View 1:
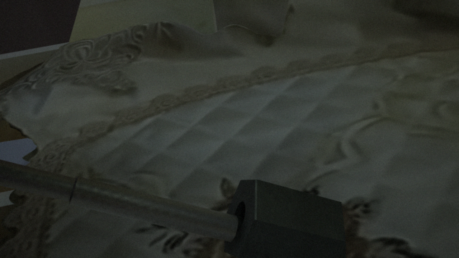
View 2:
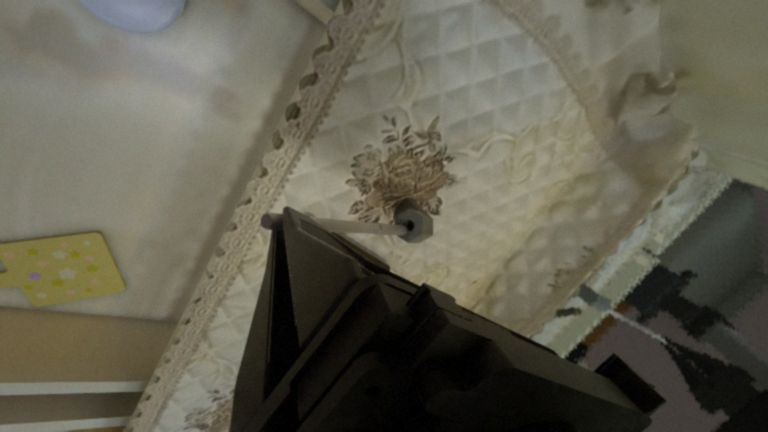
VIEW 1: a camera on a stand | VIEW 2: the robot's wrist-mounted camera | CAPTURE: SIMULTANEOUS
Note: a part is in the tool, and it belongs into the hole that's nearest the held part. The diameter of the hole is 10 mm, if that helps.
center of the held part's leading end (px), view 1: (232, 228)
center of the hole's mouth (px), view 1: (239, 216)
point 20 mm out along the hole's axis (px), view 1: (180, 202)
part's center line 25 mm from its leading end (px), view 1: (156, 210)
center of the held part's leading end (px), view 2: (402, 230)
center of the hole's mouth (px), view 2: (408, 225)
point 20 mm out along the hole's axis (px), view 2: (399, 224)
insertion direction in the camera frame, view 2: [0.42, 0.07, 0.91]
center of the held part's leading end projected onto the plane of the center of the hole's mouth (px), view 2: (403, 230)
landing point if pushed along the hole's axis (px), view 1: (240, 230)
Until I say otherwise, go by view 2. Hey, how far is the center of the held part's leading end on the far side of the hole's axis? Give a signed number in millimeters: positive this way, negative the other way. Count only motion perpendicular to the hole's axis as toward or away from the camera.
3.8
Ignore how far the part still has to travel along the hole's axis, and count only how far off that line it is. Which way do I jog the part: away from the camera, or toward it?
toward
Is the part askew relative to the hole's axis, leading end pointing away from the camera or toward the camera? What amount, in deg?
0°
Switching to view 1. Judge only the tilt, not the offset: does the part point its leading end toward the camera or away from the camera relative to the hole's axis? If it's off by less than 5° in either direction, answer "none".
none
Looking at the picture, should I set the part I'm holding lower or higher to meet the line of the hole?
higher
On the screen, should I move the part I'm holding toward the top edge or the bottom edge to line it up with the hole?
top
